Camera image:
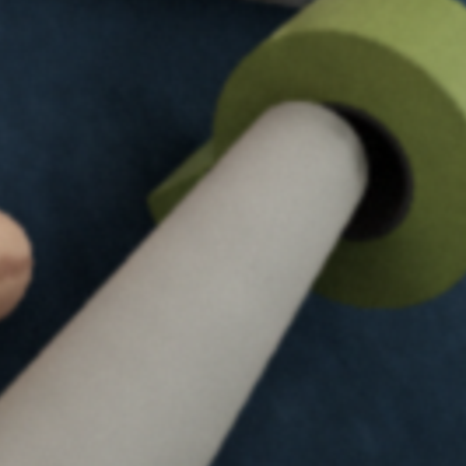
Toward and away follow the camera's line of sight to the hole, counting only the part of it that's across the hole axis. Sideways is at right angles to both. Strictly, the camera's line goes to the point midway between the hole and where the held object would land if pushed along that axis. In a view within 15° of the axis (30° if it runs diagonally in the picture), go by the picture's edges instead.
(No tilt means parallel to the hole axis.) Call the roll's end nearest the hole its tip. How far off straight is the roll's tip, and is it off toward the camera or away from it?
5.4°, away from the camera

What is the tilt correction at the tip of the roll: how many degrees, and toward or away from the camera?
5.4° toward the camera

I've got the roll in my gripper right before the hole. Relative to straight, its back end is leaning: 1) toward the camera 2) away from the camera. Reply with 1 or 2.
1

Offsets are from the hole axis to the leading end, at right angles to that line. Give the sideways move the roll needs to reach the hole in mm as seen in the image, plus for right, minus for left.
+9.6 mm

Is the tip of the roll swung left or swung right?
It's swung left.
